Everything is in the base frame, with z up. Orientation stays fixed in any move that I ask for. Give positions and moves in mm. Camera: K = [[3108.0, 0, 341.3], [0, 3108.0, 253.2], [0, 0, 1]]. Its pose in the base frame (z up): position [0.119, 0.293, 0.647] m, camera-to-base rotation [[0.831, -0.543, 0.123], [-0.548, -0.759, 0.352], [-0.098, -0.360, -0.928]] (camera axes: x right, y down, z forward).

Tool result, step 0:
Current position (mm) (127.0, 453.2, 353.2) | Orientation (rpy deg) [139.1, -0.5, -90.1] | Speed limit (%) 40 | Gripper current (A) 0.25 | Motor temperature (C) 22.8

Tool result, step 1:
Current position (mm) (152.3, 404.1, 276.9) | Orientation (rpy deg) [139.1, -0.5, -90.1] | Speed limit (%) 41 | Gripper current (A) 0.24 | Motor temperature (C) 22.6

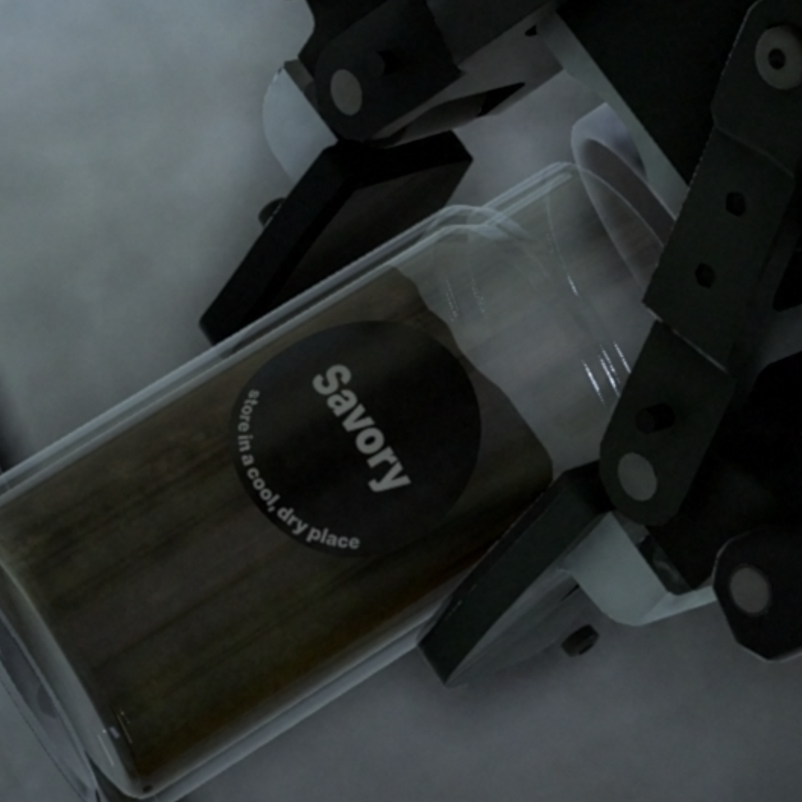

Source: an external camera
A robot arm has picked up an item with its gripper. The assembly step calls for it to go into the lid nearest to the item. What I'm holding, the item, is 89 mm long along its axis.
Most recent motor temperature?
22.6 C

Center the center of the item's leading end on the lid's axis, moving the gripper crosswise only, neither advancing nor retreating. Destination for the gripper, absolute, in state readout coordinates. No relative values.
(152.3, 403.9, 276.8)

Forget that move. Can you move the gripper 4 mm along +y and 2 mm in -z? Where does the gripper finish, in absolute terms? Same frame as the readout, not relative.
(152.3, 408.1, 274.9)
